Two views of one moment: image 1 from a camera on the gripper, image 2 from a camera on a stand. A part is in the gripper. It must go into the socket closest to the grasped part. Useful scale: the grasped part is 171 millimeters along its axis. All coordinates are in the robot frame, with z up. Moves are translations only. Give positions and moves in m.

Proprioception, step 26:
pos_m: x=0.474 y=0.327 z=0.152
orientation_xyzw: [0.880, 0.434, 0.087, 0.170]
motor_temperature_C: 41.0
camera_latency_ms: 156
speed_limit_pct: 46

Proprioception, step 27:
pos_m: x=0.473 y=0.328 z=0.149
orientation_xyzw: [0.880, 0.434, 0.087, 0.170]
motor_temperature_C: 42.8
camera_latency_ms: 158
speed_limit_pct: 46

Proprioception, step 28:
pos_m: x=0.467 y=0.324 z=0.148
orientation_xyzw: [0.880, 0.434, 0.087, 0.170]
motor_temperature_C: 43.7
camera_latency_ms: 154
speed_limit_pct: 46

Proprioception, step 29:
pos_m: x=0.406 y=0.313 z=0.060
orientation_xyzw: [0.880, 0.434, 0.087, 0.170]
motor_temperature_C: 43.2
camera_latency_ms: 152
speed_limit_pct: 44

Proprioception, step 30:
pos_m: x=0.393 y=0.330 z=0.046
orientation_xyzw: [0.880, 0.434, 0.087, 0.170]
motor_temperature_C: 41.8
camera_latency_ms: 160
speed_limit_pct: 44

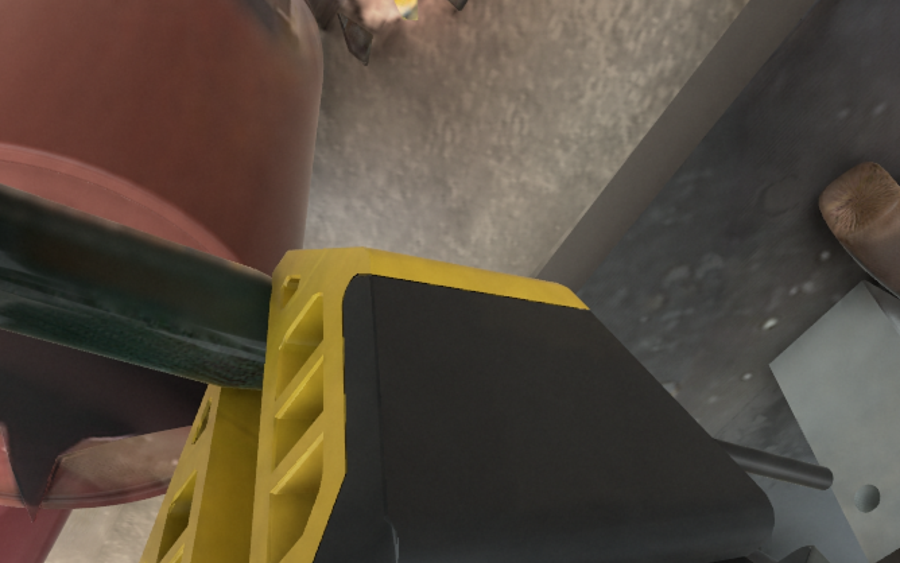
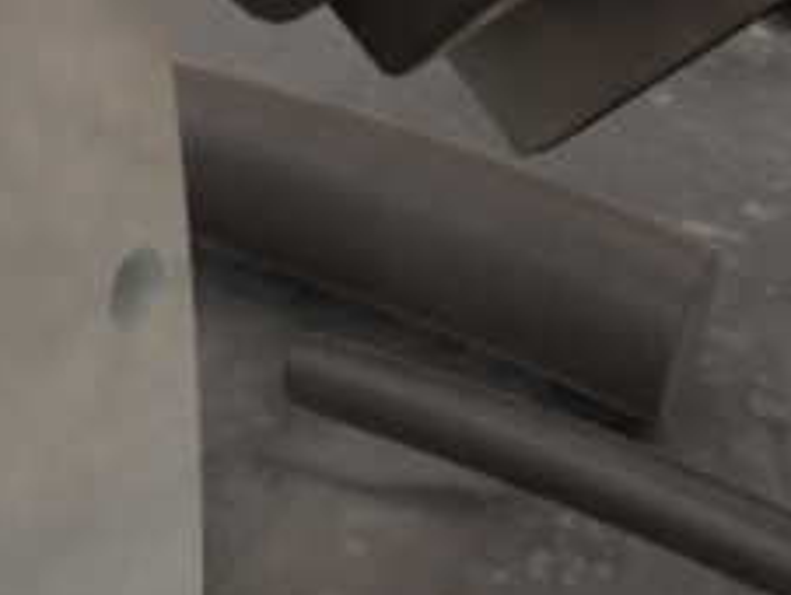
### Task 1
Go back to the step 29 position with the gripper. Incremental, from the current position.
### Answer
x=0.013 y=-0.017 z=0.014
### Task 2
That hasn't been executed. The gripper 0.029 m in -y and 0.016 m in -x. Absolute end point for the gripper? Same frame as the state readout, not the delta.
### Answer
x=0.377 y=0.301 z=0.046
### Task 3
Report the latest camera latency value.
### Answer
160 ms
